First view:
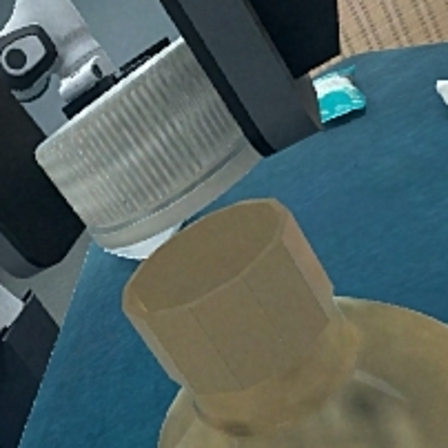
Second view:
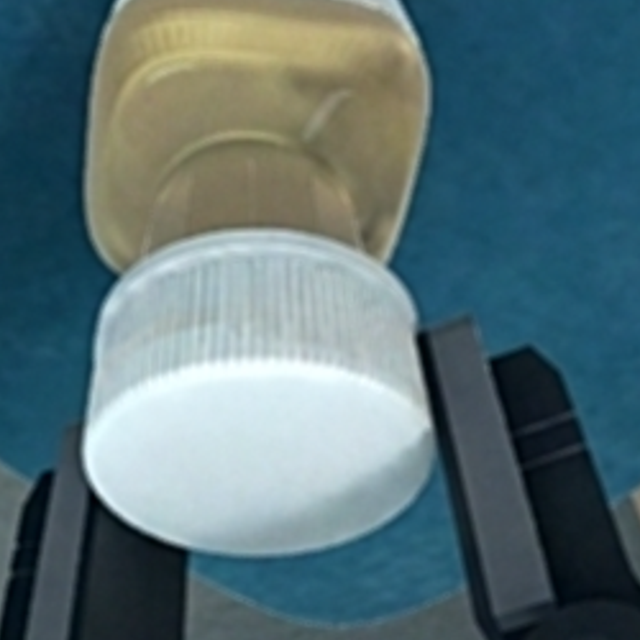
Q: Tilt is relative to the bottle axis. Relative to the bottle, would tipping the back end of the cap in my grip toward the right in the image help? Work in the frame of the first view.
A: Yes
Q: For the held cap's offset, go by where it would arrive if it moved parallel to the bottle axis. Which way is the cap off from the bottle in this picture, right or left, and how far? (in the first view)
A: Right, 5 mm
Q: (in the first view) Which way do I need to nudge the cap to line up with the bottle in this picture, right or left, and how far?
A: Left, 5 mm
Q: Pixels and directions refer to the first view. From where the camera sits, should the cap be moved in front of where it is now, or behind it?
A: in front
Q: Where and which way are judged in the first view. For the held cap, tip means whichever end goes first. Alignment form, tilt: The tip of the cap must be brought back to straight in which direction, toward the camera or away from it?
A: The tip must be brought back 3° toward the camera.
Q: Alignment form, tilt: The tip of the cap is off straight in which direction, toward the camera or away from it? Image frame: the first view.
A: The tip is off straight by 3° away from the camera.
